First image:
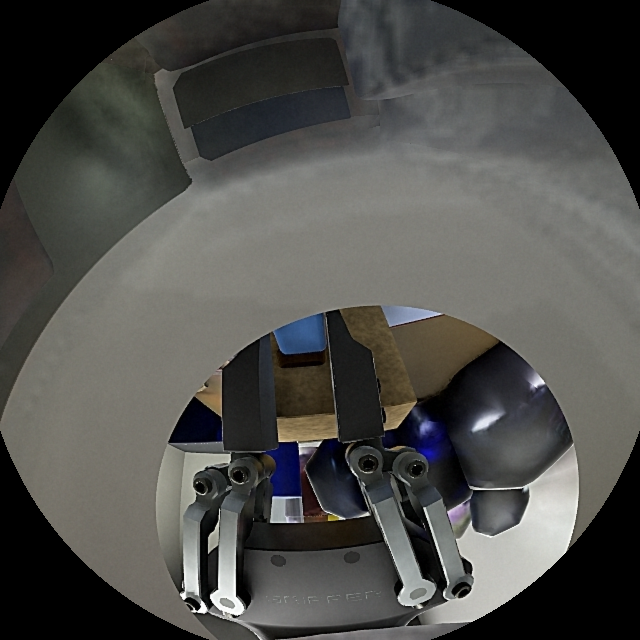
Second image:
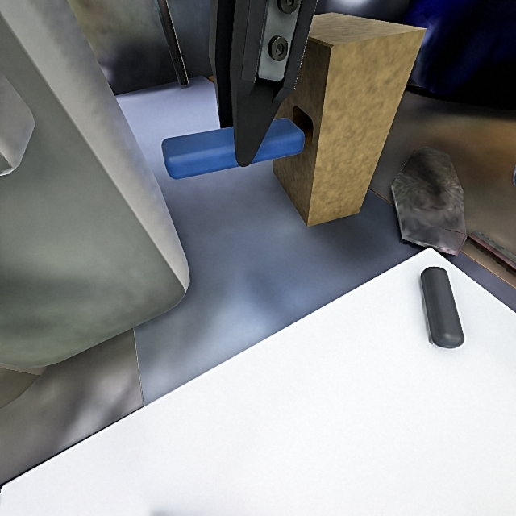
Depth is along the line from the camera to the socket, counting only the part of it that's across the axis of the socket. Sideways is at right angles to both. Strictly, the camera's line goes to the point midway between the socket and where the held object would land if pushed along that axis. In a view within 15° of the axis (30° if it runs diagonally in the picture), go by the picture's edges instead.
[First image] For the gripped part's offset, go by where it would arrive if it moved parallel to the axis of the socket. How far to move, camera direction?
4.4 mm toward the camera.

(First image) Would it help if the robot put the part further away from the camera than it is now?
No

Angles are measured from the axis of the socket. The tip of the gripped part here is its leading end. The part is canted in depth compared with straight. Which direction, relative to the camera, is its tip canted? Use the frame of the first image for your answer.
Away from the camera

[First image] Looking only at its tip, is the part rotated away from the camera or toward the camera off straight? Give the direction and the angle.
Away from the camera, 3.3°

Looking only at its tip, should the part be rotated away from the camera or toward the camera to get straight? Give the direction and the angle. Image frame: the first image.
Toward the camera, 3.3°

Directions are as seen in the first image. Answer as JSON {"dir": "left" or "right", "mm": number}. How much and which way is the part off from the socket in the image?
{"dir": "right", "mm": 2.2}

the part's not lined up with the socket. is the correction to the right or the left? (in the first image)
to the left

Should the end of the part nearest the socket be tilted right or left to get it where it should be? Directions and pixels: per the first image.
left

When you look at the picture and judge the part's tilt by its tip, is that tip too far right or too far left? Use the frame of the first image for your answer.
The tip is too far right.
